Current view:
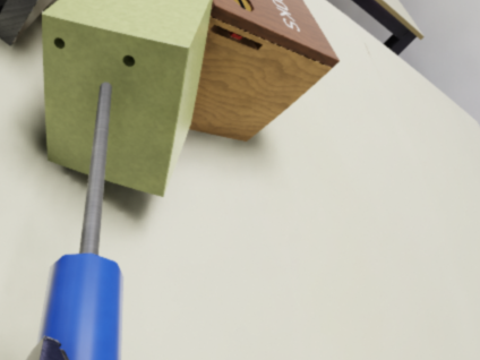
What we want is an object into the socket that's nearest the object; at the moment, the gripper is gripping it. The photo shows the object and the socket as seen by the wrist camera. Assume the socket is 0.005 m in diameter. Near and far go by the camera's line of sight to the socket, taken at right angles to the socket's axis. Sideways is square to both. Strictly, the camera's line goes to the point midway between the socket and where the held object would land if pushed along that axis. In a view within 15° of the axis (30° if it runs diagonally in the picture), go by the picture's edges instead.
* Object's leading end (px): [106, 84]
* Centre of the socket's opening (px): [128, 60]
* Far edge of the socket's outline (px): [125, 65]
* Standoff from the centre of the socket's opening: 16 mm
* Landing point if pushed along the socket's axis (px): [121, 63]
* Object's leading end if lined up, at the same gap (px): [114, 82]
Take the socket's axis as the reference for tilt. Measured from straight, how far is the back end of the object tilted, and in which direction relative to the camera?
10°, toward the camera
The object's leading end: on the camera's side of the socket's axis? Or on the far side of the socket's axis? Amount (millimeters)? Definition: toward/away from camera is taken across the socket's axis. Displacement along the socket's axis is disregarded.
Far side, 3 mm
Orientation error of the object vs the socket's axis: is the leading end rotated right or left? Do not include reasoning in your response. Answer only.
Left
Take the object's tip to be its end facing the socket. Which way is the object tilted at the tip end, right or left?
Left
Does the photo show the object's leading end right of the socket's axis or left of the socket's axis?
Left
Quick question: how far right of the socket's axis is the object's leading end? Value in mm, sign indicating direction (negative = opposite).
-2
